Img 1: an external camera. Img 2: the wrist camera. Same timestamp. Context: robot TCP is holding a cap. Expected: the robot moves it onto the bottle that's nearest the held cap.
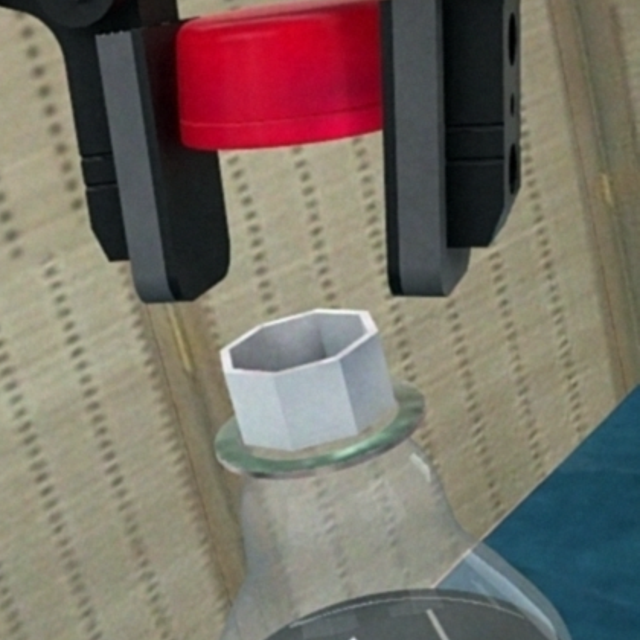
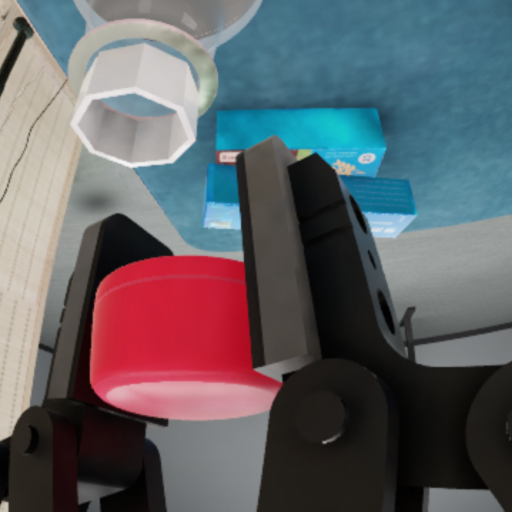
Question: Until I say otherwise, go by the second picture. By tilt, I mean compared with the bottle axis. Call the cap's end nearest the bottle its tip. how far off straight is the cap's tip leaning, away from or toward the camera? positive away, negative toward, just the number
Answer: +9.9°

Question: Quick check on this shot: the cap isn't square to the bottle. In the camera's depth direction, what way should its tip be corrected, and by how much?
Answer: Toward the camera, 9.9°

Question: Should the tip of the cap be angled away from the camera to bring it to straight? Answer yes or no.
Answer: no

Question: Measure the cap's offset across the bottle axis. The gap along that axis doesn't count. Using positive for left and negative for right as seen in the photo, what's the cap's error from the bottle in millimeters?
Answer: -14 mm

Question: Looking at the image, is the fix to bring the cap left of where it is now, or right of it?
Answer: The fix is to bring it left.

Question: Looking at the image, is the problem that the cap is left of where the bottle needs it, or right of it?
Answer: It's right of it.
